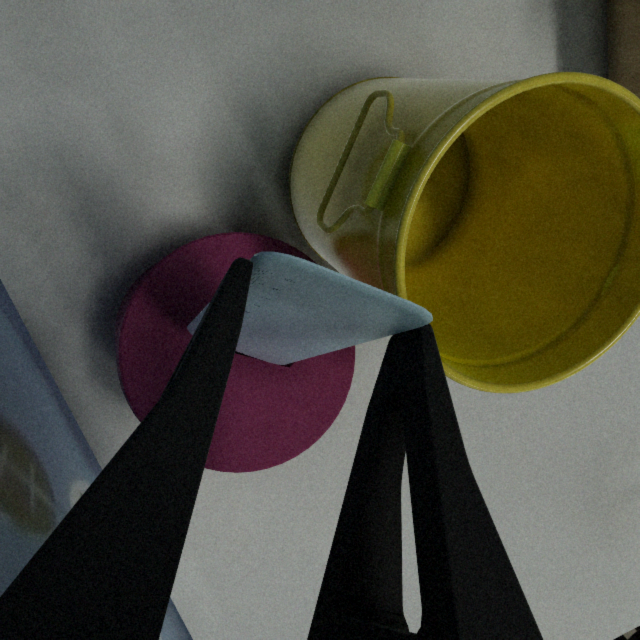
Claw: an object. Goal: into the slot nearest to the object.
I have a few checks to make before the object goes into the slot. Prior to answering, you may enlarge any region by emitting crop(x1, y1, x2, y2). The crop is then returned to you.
crop(130, 210, 400, 480)
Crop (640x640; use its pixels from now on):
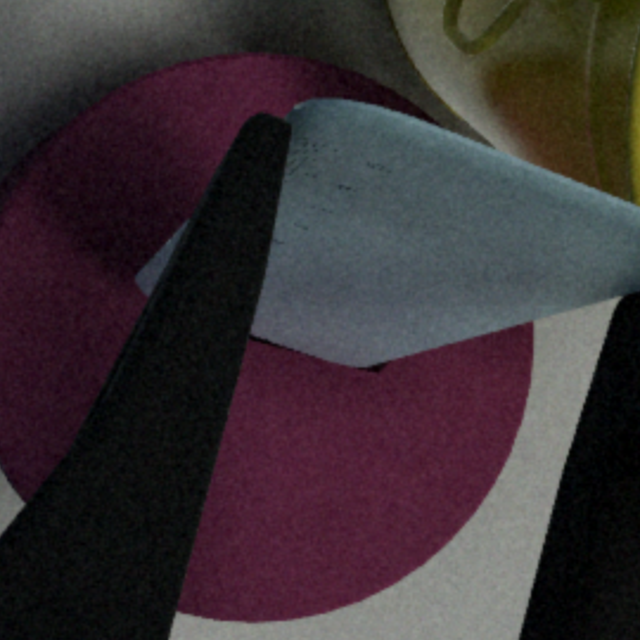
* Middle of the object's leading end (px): [247, 329]
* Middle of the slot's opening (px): [271, 333]
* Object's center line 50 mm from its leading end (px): [326, 289]
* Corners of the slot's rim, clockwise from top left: [151, 288], [391, 353], [385, 376], [144, 311]
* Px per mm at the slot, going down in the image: 6.4
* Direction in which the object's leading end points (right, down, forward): [-0.32, 0.14, 0.94]
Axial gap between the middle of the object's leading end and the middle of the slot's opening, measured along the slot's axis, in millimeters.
Unclear when looking along the axis: probably 0 to 25 mm. A side view would settle it.
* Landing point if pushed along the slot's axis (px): [238, 330]
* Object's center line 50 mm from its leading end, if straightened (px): [331, 316]
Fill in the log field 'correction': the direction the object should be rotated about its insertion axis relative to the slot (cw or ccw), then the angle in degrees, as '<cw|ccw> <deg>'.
ccw 4
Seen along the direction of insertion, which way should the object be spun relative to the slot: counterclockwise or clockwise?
It should be spun counterclockwise.
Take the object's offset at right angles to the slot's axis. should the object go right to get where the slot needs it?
yes
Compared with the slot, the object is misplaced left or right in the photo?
Left
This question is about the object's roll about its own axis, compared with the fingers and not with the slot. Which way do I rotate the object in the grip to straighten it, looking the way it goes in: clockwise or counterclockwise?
counterclockwise
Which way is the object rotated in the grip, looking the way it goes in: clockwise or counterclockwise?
clockwise
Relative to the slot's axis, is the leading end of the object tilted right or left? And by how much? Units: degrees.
Right, 1 degree
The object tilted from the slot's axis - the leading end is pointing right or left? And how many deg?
Right, 1 degree
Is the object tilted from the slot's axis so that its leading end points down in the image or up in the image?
Down
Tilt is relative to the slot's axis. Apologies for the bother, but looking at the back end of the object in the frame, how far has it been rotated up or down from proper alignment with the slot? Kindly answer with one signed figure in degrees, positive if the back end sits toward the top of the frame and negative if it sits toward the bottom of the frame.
+4°
